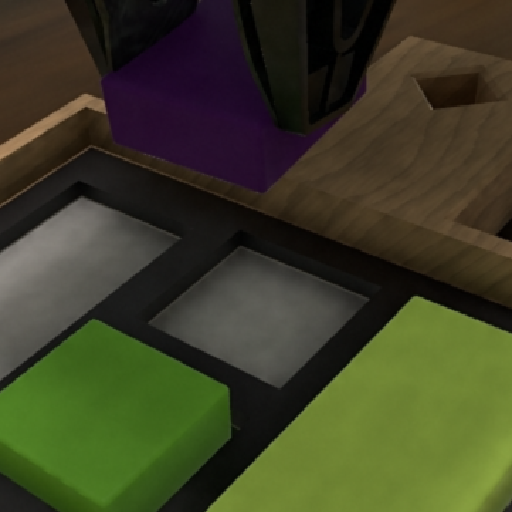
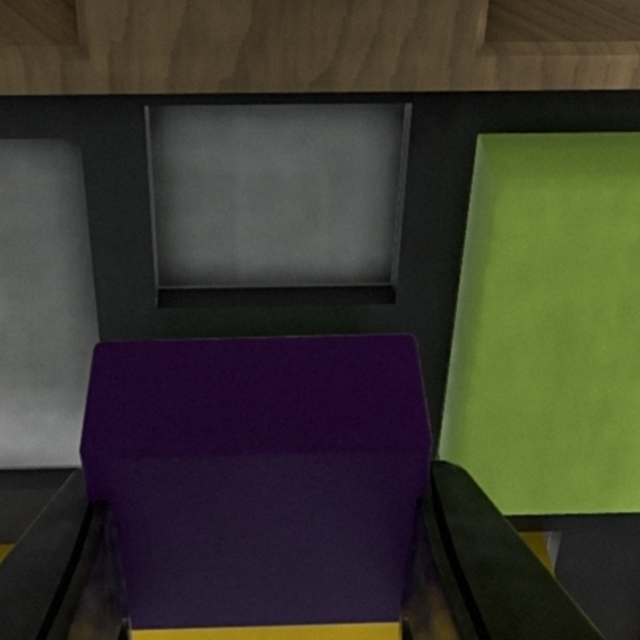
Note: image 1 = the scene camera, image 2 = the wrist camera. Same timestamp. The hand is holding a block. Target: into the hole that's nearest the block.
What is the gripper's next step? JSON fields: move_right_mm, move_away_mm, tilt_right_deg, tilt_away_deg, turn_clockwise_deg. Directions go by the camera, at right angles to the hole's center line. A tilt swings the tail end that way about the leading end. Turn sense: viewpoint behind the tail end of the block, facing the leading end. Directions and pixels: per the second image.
{"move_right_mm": 2.9, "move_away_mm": 0.6, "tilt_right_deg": 1, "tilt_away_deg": -6, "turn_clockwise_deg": 1}
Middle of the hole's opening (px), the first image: (257, 302)
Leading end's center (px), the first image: (239, 119)
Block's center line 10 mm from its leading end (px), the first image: (232, 58)
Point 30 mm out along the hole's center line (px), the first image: (254, 145)
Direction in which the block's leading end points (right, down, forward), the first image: [0.16, 0.69, 0.71]
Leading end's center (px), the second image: (258, 432)
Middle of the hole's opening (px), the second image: (277, 211)
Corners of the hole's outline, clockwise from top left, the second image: (143, 105), (413, 102), (396, 304), (155, 308)
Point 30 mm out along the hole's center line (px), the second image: (288, 409)
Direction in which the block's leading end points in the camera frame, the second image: [-0.02, -0.59, 0.81]
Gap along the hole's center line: 33.1 mm
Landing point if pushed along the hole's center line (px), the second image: (252, 208)
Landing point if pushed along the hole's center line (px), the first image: (245, 294)

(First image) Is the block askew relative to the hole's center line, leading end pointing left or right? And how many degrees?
Right, 4 degrees

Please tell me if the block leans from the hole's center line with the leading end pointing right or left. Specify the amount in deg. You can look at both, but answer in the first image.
Right, 4 degrees
